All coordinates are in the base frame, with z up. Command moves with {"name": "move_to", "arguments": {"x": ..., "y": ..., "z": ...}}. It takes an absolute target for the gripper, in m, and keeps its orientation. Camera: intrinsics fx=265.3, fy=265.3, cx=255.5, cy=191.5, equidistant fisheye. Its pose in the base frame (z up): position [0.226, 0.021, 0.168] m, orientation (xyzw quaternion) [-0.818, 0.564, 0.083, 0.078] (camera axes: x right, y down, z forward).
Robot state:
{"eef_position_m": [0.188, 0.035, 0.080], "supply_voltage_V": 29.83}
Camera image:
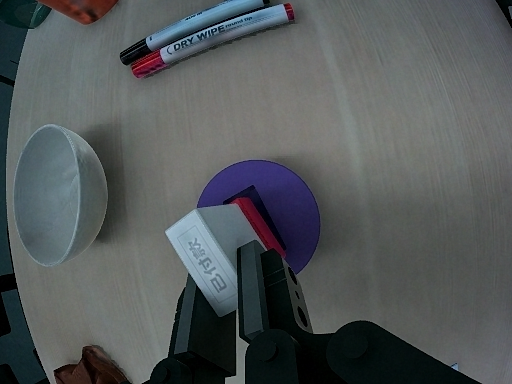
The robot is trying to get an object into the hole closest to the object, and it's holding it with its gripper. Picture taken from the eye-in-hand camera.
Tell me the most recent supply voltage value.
29.83 V
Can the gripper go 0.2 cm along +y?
{"name": "move_to", "arguments": {"x": 0.188, "y": 0.037, "z": 0.080}}
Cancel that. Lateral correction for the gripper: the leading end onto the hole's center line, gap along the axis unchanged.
{"name": "move_to", "arguments": {"x": 0.192, "y": 0.038, "z": 0.080}}
